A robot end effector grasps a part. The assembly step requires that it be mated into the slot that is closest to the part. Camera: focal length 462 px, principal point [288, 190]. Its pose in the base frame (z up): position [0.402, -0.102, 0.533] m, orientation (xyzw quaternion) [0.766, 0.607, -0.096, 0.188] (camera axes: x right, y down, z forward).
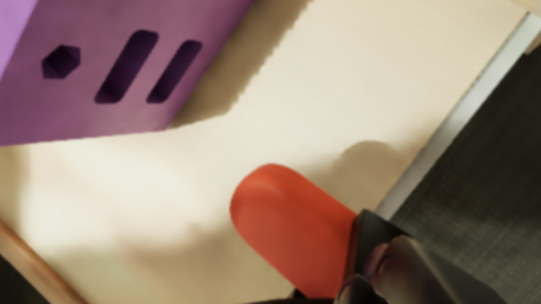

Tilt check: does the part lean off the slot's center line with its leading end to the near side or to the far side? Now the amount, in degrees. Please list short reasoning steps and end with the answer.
If it were straight, the part would be seen about 77° from end-on
It's seen about 76° from end-on
Its rear end leans 77 - 76 = 1° to the near side, so its leading end points to the far side
Answer: far side, 1 degree

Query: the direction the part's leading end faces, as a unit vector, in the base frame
[-0.77, -0.64, 0.05]

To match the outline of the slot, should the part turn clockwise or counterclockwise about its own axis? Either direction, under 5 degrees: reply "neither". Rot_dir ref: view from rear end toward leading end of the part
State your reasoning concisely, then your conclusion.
Across its leading end, its midline runs from [231, 193] to [250, 178]
Matched to the slot, that would run from [233, 188] to [248, 182]
So it's rolled about 21° counterclockwise
Answer: clockwise

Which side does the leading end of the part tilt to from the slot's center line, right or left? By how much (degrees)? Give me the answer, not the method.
left, 7 degrees

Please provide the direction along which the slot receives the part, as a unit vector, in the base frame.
[-0.84, -0.55, 0.00]

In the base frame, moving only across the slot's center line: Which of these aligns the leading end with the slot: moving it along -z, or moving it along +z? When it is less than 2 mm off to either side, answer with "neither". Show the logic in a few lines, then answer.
Move right ≈ -0.4 mm, along [-0.49, 0.75, -0.45]
Move to the far side ≈ 0.1 mm, along [0.25, -0.37, -0.89]
z: -0.4 × -0.45 + 0.1 × -0.89 = 0.1 mm
Answer: neither

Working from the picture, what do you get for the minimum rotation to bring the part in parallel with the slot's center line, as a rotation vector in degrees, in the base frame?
[2, -2, -6]

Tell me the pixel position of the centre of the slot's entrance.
[126, 68]

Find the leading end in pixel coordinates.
[241, 185]

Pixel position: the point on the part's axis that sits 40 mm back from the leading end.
[322, 250]

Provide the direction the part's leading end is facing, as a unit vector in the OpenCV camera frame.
[-0.78, -0.61, 0.15]

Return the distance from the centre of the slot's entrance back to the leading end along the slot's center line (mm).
69.5 mm

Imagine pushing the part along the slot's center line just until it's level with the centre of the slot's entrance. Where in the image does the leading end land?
[127, 68]

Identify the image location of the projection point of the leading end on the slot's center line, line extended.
[240, 186]
